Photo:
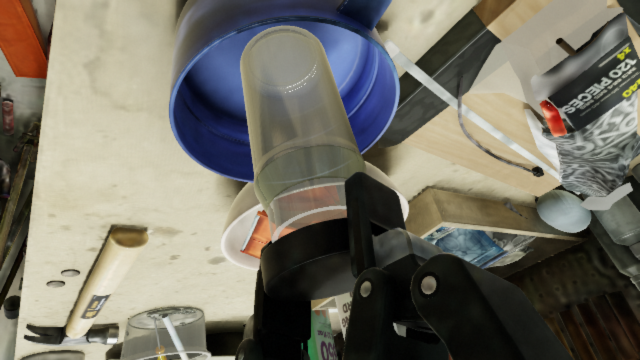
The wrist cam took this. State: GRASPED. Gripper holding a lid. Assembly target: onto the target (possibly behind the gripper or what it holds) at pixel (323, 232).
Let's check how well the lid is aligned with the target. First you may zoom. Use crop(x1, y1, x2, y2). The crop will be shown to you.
crop(210, 90, 440, 320)
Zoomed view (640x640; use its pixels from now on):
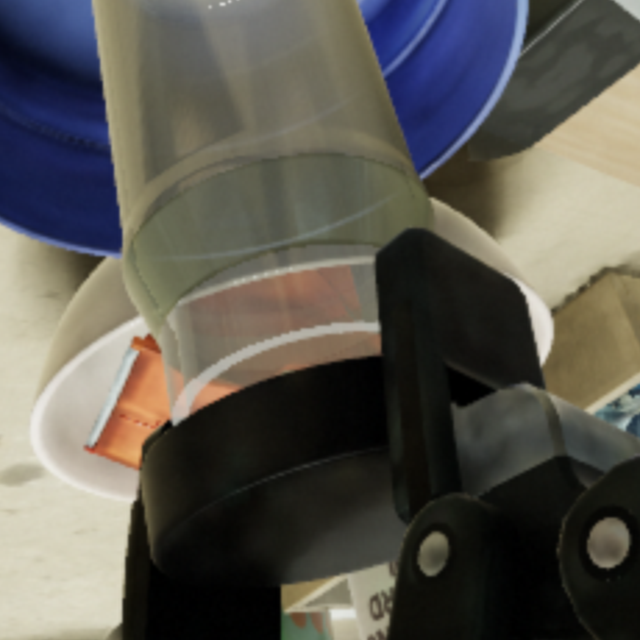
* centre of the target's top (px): (314, 396)
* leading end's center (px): (325, 443)
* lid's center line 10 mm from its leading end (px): (343, 514)
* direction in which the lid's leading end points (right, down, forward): [-0.21, -0.82, 0.52]
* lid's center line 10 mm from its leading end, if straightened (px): (342, 514)
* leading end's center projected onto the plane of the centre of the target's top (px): (313, 391)
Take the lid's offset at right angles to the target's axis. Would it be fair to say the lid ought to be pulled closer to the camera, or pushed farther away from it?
pushed
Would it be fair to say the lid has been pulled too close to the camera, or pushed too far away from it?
pulled
